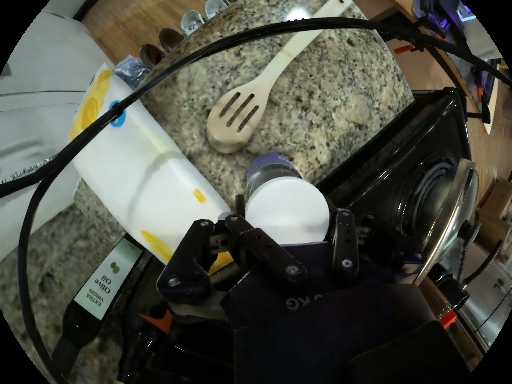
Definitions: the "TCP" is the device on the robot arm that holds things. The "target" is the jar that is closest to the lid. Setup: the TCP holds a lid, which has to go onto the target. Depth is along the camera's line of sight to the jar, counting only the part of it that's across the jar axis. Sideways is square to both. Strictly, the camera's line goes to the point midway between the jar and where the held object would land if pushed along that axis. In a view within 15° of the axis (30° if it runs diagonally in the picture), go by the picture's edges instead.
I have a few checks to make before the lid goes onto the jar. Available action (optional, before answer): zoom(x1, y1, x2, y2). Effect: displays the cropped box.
zoom(220, 130, 390, 300)
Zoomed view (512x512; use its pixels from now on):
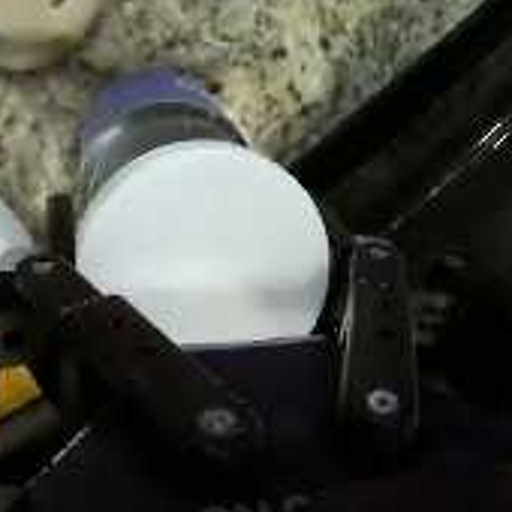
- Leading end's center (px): (198, 269)
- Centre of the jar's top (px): (176, 210)
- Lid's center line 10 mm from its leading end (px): (207, 282)
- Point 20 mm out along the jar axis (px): (187, 237)
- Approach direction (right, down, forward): [-0.05, -0.37, 0.93]
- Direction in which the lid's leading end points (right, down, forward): [-0.07, -0.18, 0.98]
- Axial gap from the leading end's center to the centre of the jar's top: 45.1 mm
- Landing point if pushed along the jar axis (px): (172, 200)
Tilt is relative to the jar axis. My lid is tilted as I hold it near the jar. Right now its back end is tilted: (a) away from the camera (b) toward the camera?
b
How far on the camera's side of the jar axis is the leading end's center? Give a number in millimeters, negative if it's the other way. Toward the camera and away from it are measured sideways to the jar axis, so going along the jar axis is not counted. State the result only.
4.0
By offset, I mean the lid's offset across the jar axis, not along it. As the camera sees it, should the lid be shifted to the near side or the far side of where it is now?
the far side
